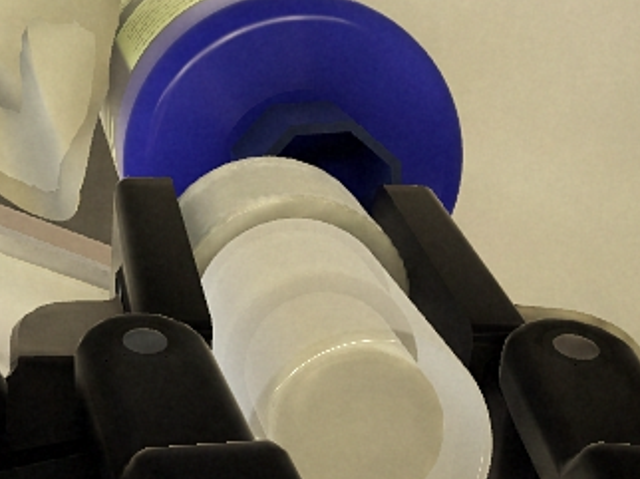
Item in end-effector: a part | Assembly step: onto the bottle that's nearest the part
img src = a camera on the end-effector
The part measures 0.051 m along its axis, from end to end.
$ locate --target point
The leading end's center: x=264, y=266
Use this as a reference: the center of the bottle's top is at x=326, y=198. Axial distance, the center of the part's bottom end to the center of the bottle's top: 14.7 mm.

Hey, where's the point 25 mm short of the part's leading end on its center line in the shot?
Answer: x=307, y=341
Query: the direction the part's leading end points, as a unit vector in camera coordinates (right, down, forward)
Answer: [-0.05, -0.13, 0.99]
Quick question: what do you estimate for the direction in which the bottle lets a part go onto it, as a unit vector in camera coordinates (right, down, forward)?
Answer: [-0.05, -0.13, 0.99]
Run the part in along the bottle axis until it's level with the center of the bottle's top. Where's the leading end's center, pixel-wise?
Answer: x=243, y=232
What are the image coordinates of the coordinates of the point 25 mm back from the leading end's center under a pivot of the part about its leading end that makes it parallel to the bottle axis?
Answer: x=308, y=340
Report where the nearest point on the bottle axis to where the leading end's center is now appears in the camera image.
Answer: x=353, y=229
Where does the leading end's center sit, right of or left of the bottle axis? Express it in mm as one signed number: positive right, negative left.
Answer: -11
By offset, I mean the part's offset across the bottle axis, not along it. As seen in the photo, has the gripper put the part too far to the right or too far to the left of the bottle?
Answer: It has put it too far to the left.
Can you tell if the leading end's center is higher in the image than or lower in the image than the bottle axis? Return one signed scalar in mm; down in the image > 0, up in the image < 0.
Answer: 4
